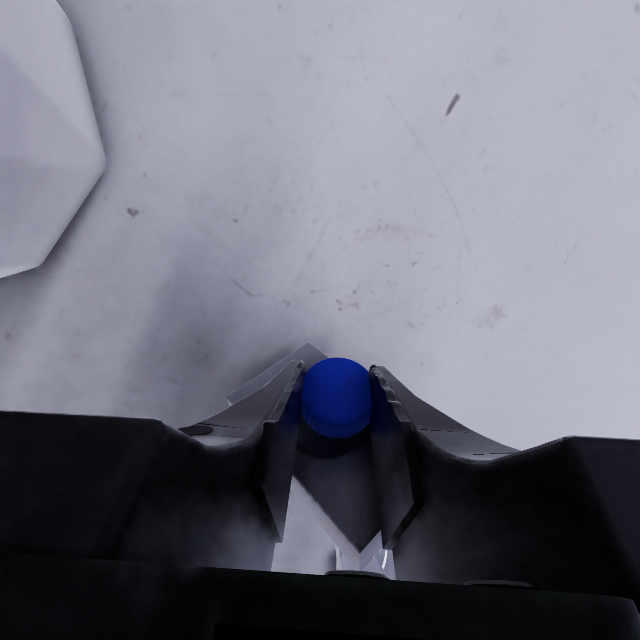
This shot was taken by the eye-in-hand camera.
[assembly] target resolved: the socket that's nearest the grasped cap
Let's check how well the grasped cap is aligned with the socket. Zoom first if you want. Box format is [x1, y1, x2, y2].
[260, 310, 430, 480]
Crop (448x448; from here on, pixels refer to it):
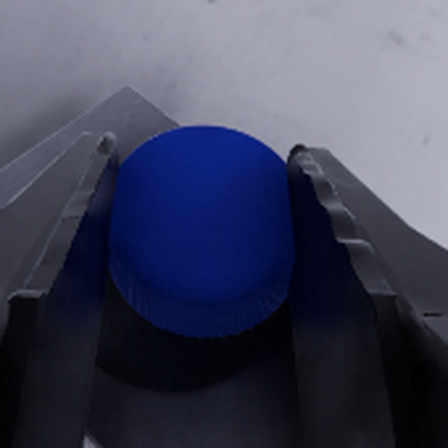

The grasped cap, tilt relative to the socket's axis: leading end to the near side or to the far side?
Far side

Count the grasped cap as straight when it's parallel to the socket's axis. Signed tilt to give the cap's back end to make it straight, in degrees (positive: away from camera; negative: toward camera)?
+8°

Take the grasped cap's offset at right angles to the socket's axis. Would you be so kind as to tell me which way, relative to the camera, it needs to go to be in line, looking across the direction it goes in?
Toward the camera

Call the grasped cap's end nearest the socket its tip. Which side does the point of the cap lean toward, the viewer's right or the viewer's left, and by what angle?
The viewer's left, 3°

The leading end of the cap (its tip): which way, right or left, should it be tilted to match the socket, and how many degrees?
Right, 3°

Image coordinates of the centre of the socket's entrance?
(173, 290)

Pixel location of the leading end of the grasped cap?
(202, 243)

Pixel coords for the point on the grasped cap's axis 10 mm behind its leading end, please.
(205, 212)

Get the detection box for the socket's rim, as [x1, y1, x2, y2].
[69, 205, 280, 392]

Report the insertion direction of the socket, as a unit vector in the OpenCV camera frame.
[0.07, 0.75, 0.66]

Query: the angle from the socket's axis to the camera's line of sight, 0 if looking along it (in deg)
33°

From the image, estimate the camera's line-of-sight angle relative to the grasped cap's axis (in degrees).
27°

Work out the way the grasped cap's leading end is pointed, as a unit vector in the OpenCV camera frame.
[0.00, 0.65, 0.76]

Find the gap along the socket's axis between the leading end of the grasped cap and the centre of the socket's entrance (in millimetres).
4.1 mm

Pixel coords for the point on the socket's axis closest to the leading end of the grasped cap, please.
(172, 276)

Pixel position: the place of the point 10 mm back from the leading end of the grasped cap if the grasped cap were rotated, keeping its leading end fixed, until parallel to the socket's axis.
(200, 205)

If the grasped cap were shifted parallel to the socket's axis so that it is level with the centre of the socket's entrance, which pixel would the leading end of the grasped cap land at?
(204, 258)
